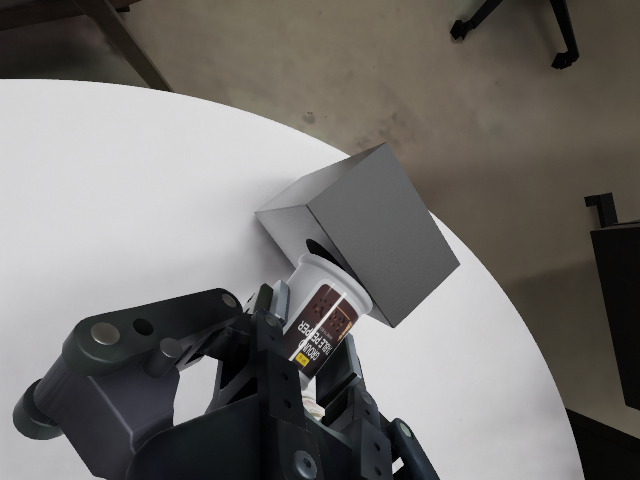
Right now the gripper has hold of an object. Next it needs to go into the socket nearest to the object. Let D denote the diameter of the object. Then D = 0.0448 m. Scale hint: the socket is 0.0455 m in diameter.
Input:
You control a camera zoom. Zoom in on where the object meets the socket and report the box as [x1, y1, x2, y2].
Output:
[260, 190, 440, 370]
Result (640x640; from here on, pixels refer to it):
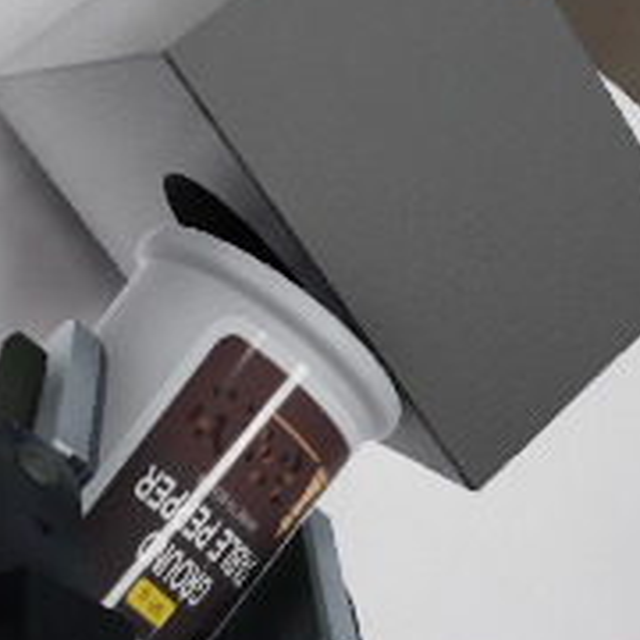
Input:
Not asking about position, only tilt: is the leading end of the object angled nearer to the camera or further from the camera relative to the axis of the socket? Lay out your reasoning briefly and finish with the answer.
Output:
If it were straight, the object would be seen about 78° from end-on
It's seen about 75° from end-on
Its rear end leans 78 - 75 = 3° nearer to the camera, so its leading end points further from the camera
Answer: further
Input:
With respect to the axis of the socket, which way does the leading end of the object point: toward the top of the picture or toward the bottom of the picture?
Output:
up
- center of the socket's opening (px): [257, 286]
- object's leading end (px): [274, 323]
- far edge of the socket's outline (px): [237, 306]
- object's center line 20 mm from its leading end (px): [189, 433]
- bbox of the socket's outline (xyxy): [163, 172, 358, 398]
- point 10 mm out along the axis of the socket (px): [209, 327]
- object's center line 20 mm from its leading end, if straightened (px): [168, 415]
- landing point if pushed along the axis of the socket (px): [298, 302]
